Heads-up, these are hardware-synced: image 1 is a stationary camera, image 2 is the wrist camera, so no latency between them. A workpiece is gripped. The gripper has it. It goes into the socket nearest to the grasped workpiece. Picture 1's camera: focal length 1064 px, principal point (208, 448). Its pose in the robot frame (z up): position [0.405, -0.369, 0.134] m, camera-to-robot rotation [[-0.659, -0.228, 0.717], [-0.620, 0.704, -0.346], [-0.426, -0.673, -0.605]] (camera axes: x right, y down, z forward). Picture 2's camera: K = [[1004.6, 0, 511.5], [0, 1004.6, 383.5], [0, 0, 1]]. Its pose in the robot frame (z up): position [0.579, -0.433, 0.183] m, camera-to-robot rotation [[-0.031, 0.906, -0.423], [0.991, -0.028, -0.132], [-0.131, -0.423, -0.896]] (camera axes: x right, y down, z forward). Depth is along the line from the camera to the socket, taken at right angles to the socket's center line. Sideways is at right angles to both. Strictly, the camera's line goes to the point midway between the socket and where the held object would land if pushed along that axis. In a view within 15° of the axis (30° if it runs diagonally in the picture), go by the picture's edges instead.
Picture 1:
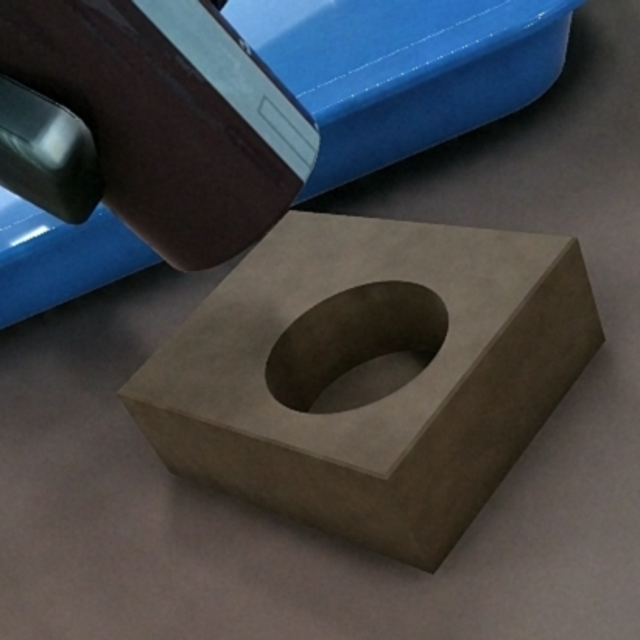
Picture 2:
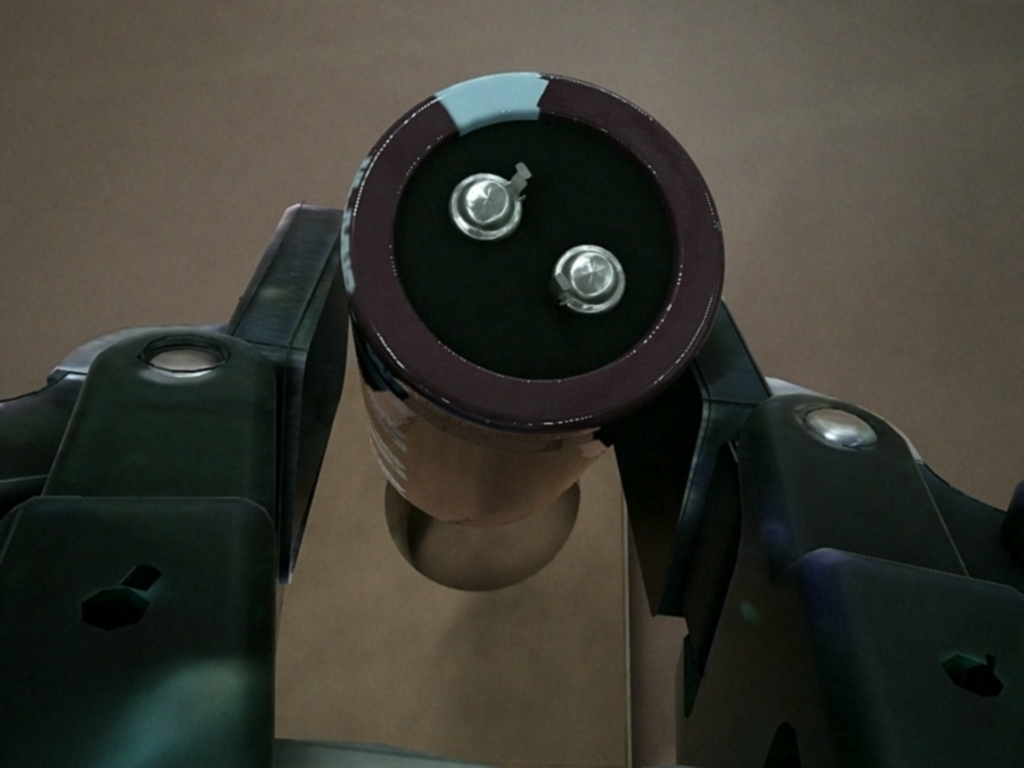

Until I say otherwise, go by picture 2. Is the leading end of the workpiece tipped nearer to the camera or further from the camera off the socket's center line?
further
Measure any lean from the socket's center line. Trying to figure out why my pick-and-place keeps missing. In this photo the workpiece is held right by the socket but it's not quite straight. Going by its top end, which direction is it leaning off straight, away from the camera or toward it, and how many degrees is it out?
Toward the camera, 14.9°
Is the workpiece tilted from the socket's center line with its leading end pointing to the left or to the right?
left
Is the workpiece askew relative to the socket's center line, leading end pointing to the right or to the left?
left
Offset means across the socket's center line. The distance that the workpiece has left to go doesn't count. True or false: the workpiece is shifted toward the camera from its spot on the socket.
True
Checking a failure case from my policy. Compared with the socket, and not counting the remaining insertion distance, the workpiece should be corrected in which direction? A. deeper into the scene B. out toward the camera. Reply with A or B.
A
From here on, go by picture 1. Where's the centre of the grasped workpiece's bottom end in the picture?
(243, 194)
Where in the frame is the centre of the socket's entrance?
(353, 344)
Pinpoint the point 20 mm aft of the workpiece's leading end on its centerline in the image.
(151, 103)
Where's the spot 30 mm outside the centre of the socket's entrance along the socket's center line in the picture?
(287, 203)
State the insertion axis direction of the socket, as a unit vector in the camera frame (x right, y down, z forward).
[0.43, 0.67, 0.61]
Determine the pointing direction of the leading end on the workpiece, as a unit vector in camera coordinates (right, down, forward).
[0.67, 0.52, 0.54]
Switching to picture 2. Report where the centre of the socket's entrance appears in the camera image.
(481, 493)
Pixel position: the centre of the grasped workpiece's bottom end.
(481, 415)
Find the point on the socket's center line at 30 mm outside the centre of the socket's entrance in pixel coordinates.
(447, 424)
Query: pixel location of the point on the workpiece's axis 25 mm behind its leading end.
(497, 365)
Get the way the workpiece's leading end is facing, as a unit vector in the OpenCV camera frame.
[-0.10, 0.26, 0.96]
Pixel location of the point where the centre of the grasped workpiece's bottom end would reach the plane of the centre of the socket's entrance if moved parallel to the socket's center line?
(515, 500)
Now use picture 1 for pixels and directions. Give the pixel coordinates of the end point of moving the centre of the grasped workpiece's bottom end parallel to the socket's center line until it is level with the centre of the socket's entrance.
(328, 365)
